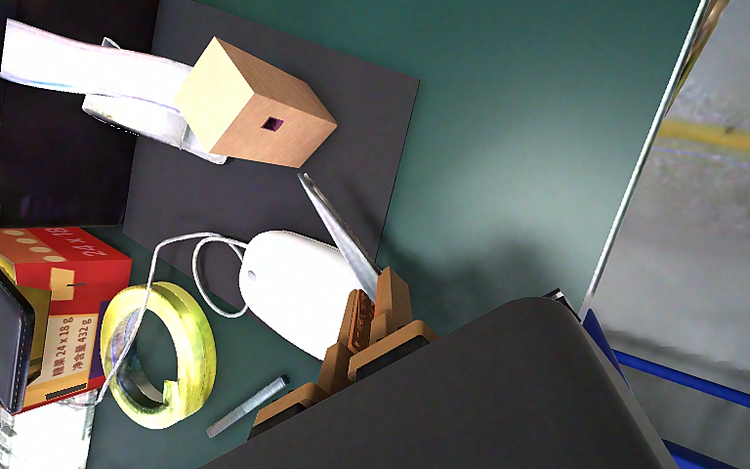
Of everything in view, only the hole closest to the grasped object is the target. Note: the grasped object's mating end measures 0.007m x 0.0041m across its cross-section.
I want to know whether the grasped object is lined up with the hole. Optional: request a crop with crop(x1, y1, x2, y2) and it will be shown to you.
crop(230, 90, 360, 220)
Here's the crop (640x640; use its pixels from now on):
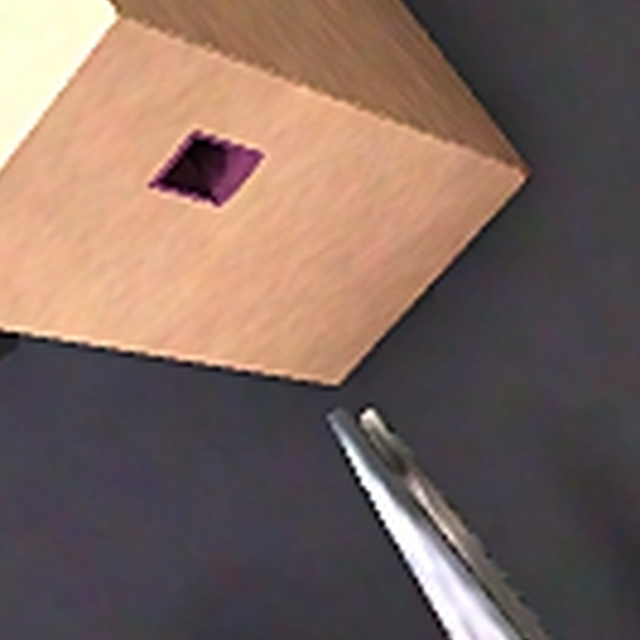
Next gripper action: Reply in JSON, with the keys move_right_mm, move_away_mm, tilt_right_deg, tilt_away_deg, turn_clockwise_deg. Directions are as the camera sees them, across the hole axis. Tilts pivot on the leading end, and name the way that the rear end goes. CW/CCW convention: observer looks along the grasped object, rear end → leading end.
{"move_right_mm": 2.1, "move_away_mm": 2.8, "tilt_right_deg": 1, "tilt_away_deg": -10, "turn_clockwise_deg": -2}
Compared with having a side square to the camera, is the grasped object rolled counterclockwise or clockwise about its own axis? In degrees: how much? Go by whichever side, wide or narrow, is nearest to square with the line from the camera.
counterclockwise, 25 degrees
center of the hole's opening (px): [208, 170]
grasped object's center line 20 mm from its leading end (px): [467, 585]
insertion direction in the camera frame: [-0.57, -0.79, 0.23]
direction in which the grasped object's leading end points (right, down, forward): [-0.56, -0.83, 0.06]
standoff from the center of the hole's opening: 32.3 mm
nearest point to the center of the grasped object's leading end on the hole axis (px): [378, 411]
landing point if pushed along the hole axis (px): [181, 167]
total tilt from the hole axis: 10 degrees
